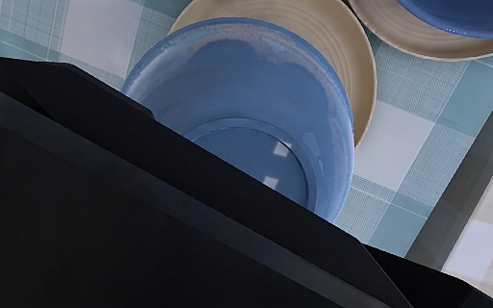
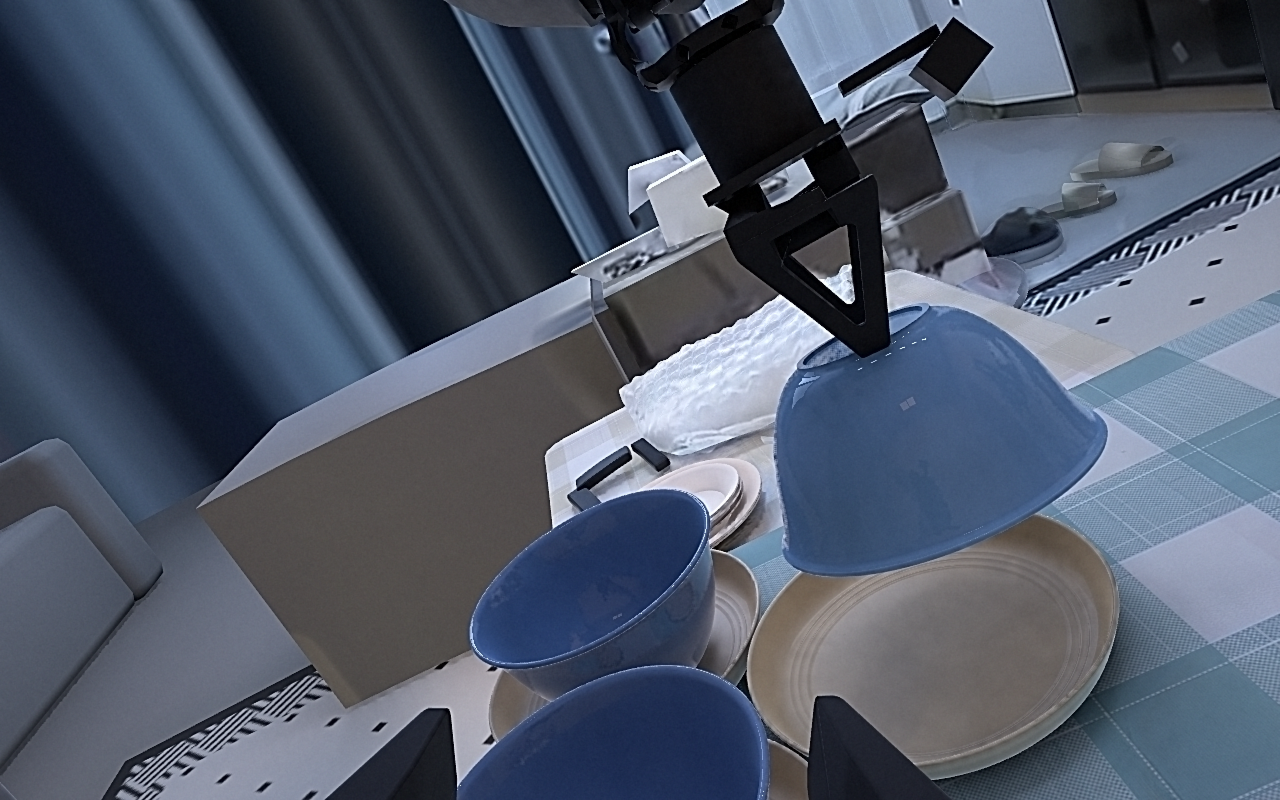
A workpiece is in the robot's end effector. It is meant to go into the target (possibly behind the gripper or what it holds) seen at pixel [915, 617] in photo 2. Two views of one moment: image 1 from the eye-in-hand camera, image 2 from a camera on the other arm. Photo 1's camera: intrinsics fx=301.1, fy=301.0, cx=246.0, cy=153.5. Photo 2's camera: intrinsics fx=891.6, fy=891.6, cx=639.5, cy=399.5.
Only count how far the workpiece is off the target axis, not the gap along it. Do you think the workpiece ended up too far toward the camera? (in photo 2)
No

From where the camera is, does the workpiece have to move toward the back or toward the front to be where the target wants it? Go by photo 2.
front

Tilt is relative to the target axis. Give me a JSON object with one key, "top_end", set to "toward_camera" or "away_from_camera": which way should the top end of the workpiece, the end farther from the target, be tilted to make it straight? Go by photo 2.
{"top_end": "toward_camera"}

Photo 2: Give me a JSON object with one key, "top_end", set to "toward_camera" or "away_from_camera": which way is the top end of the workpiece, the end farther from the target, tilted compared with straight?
{"top_end": "away_from_camera"}

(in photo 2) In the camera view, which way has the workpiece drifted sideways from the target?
To the right

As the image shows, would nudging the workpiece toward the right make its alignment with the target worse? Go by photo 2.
Yes

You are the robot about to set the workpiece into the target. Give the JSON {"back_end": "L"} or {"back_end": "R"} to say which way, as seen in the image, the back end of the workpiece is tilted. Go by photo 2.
{"back_end": "L"}
